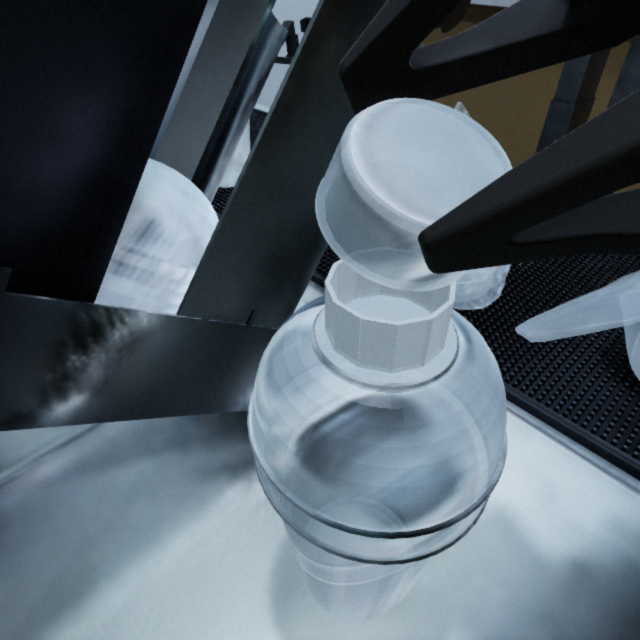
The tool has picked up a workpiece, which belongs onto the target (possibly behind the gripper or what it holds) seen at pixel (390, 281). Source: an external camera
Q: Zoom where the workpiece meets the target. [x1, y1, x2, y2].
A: [270, 110, 560, 400]
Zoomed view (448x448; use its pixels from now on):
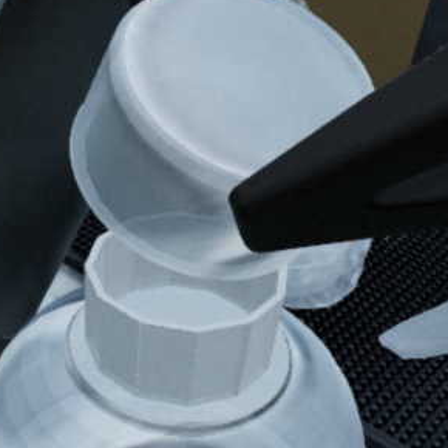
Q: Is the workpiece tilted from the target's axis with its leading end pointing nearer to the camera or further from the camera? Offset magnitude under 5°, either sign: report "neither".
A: further
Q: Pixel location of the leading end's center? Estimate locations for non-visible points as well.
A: (198, 165)
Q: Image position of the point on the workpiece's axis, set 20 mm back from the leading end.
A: (249, 70)
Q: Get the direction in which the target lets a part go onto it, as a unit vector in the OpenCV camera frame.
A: [0.01, 0.76, 0.66]
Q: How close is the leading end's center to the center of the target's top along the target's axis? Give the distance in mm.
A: 20.0 mm
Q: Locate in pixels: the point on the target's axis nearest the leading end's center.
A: (196, 164)
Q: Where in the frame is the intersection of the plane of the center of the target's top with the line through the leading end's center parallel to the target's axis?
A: (187, 266)
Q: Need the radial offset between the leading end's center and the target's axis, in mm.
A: 0.5 mm
